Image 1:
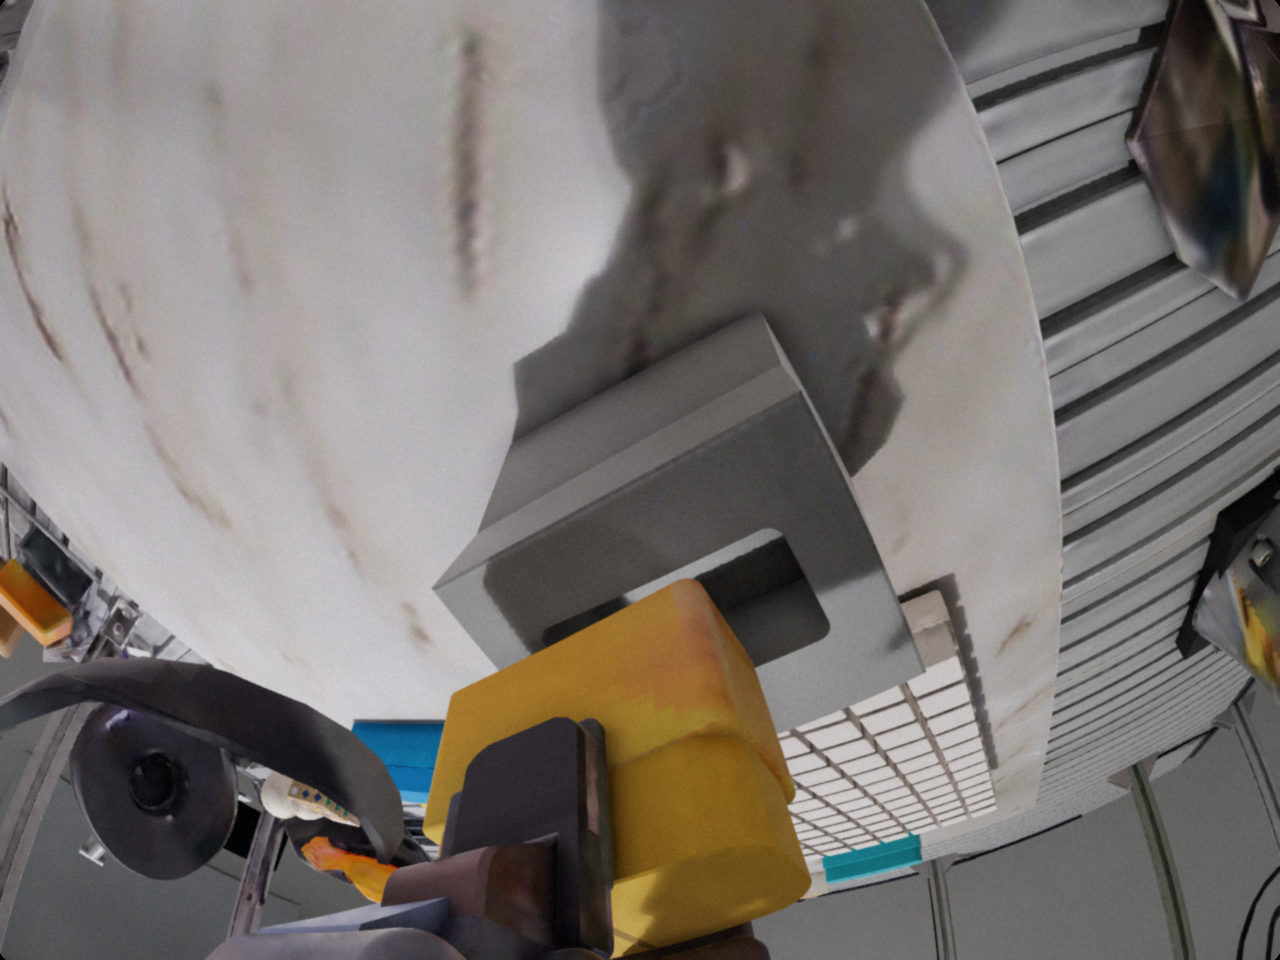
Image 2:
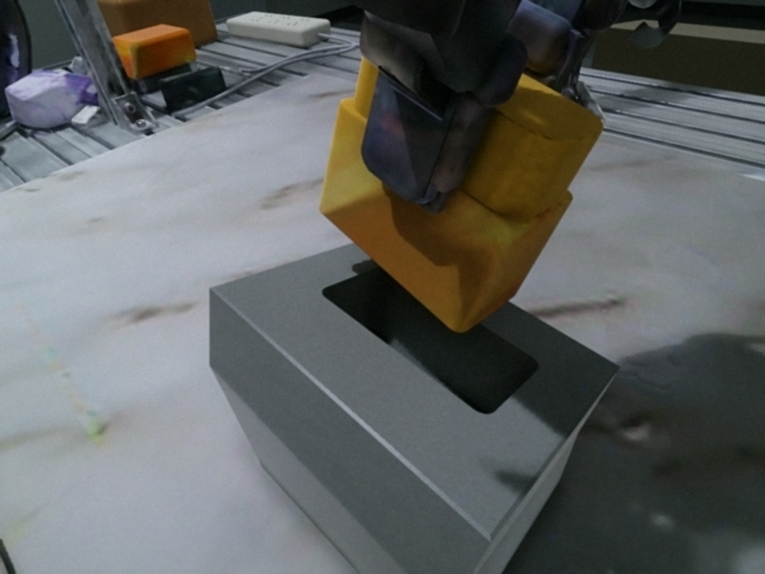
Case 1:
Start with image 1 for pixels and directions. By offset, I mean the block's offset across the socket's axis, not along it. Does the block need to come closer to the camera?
Yes.

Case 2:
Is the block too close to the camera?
No.

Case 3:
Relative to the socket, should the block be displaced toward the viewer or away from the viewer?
Toward the viewer

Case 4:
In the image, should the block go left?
No

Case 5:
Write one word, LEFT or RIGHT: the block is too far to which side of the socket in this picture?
LEFT

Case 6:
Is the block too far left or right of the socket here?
left

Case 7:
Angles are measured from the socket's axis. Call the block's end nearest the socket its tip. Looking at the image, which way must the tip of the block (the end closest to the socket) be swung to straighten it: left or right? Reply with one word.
right

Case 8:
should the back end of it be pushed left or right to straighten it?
left
